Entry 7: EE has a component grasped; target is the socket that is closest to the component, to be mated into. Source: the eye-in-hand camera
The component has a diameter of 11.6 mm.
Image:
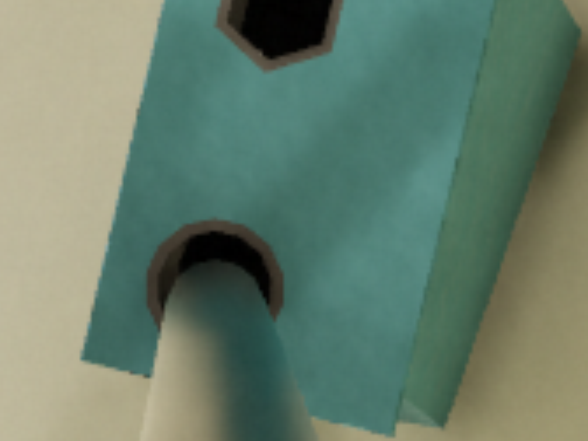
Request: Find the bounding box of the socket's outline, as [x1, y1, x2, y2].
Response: [158, 231, 270, 345]
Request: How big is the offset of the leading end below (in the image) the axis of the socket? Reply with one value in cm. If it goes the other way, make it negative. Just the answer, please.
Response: 0.21
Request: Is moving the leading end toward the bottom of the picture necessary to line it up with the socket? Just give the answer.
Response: No
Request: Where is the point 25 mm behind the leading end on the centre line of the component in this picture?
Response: x=217, y=328
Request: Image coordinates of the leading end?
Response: x=215, y=309
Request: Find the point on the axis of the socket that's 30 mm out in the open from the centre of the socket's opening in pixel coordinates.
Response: x=194, y=309
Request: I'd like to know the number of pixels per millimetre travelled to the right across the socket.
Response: 8.4
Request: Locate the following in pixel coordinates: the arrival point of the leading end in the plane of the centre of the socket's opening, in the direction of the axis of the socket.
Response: x=217, y=306
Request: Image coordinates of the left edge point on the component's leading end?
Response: x=166, y=308
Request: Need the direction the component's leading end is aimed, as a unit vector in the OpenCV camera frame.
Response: [0.02, -0.03, 1.00]
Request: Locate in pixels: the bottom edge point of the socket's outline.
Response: x=214, y=346
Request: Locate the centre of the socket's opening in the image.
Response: x=214, y=288
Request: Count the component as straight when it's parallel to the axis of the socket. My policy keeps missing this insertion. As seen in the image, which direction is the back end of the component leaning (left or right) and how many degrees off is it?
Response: Right, 4 degrees
